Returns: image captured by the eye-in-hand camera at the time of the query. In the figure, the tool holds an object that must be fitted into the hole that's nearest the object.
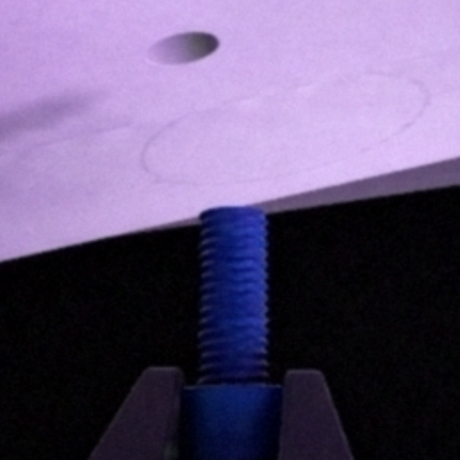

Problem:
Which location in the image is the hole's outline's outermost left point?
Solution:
[146, 57]

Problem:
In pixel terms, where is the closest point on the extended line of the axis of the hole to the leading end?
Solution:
[217, 217]

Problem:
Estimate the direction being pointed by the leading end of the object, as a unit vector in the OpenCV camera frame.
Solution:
[-0.02, -0.97, 0.26]

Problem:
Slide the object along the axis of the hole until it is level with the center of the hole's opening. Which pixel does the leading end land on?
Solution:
[197, 48]

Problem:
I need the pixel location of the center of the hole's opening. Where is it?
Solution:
[182, 50]

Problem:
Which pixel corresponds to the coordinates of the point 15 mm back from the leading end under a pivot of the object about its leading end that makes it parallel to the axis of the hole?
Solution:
[260, 338]

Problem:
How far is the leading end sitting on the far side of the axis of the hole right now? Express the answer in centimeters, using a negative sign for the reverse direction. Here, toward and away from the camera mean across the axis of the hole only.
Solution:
0.03

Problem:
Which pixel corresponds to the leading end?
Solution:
[233, 214]

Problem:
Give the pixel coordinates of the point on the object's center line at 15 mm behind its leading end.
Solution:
[234, 341]

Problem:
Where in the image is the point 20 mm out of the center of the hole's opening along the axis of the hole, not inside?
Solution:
[215, 203]
